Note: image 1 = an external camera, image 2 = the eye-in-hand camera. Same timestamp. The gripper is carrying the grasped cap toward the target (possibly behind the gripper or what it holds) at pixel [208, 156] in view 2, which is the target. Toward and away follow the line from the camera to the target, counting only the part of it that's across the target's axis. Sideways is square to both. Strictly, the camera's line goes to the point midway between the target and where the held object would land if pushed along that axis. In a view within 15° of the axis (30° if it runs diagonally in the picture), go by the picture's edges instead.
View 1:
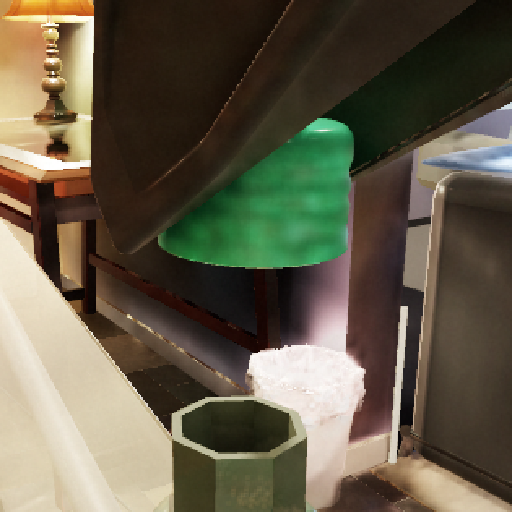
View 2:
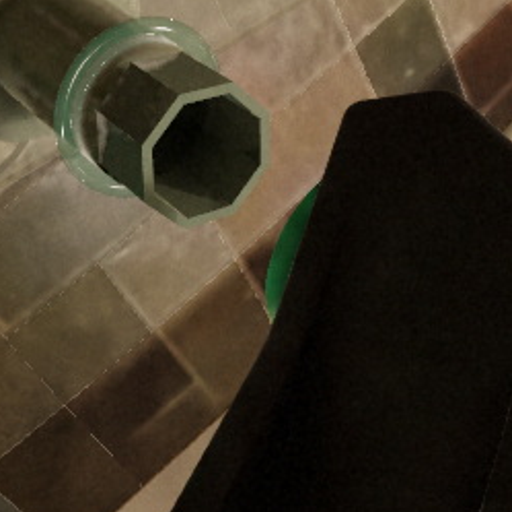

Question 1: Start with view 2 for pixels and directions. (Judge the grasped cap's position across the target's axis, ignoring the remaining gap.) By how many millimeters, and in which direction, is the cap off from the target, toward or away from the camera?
3 mm away from the camera

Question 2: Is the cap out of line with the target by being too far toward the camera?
No

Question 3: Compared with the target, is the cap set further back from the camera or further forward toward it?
Further back
